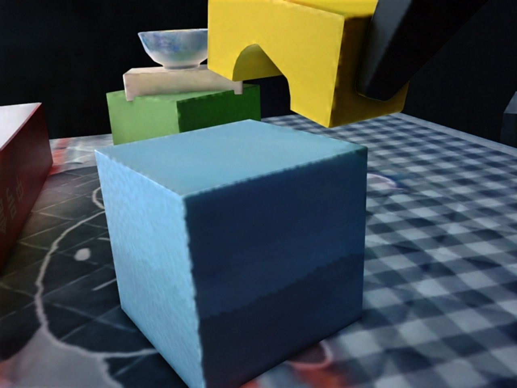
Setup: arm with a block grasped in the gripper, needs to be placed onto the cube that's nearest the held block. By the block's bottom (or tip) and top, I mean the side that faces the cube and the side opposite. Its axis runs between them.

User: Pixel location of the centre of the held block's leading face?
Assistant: [296, 89]
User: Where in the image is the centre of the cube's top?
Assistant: [225, 146]
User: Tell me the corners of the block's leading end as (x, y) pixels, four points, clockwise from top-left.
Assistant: [205, 69], [275, 61], [404, 112], [328, 130]
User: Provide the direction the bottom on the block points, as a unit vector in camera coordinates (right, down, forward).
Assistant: [-0.06, 0.87, 0.49]
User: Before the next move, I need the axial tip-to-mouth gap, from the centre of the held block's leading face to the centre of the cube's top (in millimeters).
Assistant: 15.0 mm
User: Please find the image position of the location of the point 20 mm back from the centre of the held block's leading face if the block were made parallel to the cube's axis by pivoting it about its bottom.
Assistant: [295, 19]
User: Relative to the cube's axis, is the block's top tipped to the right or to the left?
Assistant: Right
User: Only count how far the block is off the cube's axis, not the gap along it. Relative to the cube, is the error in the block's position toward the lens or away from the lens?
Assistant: Away from the lens
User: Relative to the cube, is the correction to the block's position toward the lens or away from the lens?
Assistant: Toward the lens
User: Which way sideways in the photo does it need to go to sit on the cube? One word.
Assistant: left
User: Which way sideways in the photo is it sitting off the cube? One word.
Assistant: right
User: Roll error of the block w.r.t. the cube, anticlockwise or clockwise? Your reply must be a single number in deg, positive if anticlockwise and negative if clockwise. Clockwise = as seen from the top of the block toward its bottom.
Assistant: -1
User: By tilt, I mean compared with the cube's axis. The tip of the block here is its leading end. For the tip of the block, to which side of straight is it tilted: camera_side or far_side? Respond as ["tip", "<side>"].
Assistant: ["tip", "far_side"]
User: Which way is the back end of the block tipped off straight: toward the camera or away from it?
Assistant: The back end is tipped toward the camera.
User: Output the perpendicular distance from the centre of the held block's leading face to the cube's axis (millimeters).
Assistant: 23.8 mm
